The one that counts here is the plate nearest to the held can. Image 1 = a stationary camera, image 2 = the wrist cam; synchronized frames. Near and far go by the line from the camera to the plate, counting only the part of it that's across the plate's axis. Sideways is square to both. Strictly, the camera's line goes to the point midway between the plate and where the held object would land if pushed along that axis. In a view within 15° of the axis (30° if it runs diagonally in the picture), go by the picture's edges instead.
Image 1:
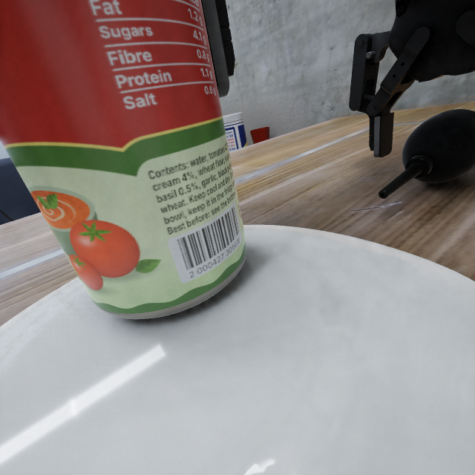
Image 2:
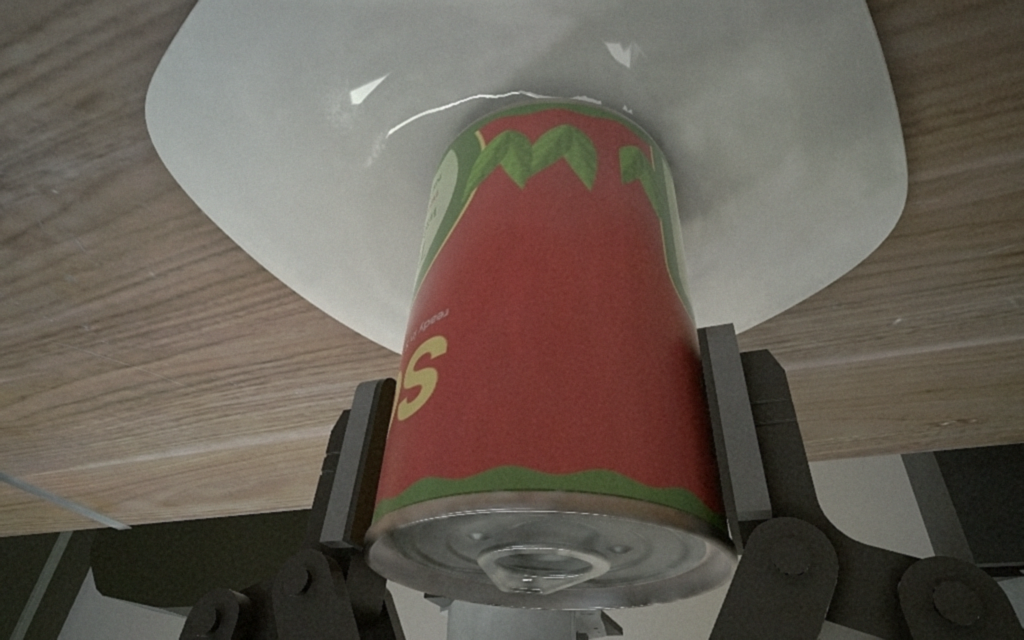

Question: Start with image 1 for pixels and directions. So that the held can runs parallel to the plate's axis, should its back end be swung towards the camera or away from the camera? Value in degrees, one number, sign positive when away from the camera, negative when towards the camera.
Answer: +2

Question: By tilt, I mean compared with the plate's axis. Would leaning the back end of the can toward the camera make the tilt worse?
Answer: Yes

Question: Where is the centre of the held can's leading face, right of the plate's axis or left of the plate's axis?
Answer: right

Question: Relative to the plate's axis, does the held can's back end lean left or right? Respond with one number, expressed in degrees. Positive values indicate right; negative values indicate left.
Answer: +1

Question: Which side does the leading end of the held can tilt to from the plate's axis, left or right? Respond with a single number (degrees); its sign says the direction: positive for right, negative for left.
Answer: -1

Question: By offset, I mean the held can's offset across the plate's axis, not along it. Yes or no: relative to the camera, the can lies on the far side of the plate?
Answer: Yes

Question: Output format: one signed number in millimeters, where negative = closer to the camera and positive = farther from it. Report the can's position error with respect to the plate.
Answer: 22.4
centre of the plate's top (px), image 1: (161, 313)
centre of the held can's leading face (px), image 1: (174, 266)
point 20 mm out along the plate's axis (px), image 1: (140, 267)
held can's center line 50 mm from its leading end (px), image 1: (133, 150)
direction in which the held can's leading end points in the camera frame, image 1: [0.18, 0.87, 0.46]
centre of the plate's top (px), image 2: (527, 243)
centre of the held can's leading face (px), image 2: (551, 194)
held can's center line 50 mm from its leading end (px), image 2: (549, 340)
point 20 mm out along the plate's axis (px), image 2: (523, 291)
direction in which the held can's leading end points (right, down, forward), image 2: [0.05, -0.81, 0.59]
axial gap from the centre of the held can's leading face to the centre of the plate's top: 3.8 mm
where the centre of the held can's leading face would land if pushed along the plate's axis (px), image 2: (551, 185)
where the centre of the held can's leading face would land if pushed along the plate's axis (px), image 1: (176, 274)
